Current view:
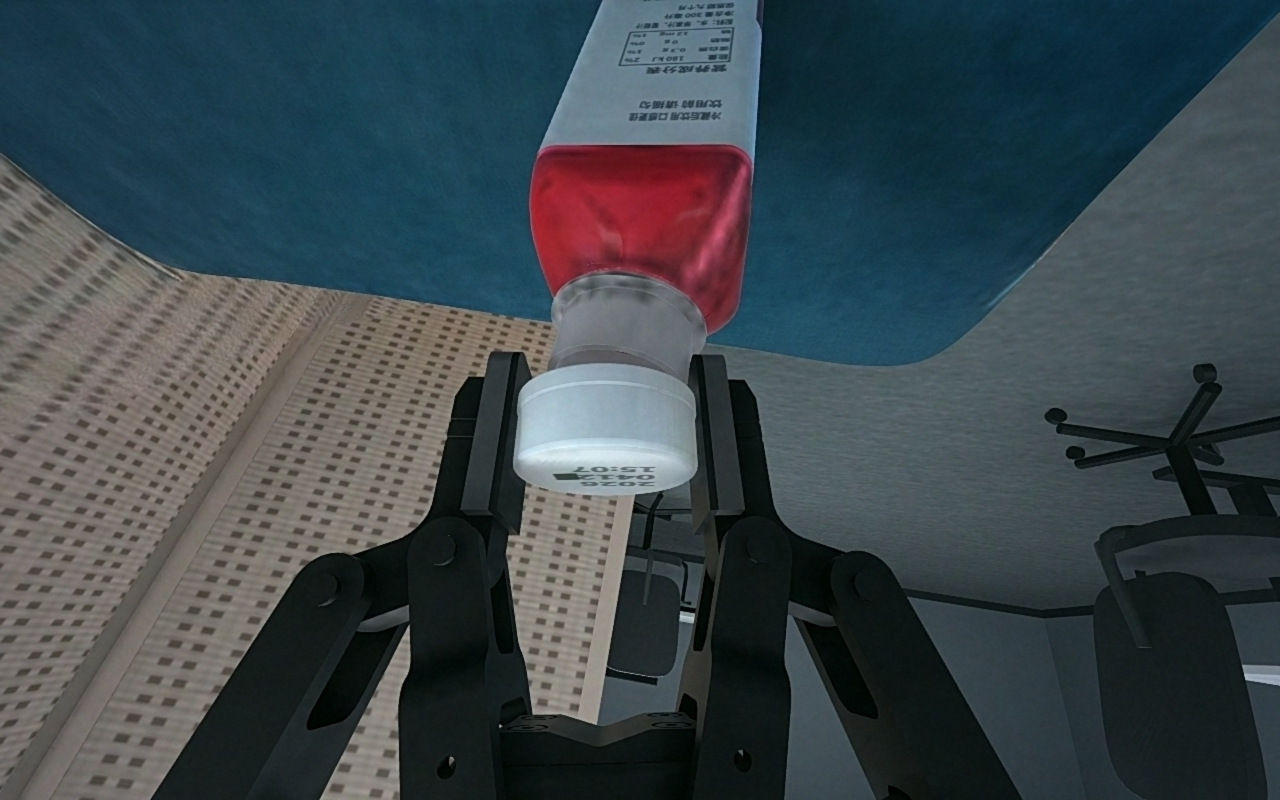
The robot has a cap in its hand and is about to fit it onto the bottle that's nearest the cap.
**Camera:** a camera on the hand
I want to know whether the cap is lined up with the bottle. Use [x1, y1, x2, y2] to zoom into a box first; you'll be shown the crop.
[490, 260, 740, 510]
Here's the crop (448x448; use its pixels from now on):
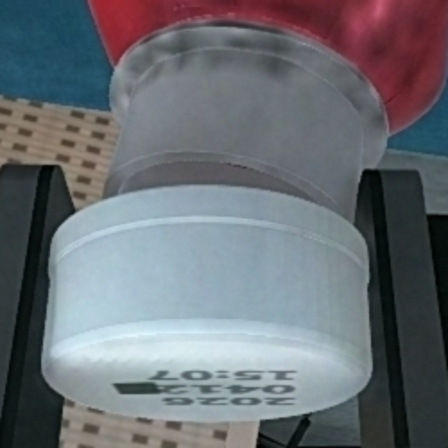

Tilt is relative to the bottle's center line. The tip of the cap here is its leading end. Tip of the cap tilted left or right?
Left

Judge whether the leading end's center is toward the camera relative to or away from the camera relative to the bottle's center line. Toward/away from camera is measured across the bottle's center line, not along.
toward

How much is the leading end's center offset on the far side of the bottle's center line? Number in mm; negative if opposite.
-1.6

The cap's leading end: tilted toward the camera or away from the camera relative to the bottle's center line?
toward

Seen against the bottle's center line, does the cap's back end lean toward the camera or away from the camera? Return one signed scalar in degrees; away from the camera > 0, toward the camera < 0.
2

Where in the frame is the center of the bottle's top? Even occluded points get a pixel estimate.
(226, 226)

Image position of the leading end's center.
(211, 259)

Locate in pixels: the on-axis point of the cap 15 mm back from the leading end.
(208, 372)

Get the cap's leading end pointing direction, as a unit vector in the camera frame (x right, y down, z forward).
[-0.01, -0.91, 0.42]

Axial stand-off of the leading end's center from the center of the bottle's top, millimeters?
6.2 mm

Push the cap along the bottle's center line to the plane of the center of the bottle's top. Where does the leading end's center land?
(220, 218)

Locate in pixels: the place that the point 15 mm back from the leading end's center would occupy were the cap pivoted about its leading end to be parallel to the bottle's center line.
(187, 368)

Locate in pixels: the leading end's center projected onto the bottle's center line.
(217, 266)

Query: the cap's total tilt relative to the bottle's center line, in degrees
10°
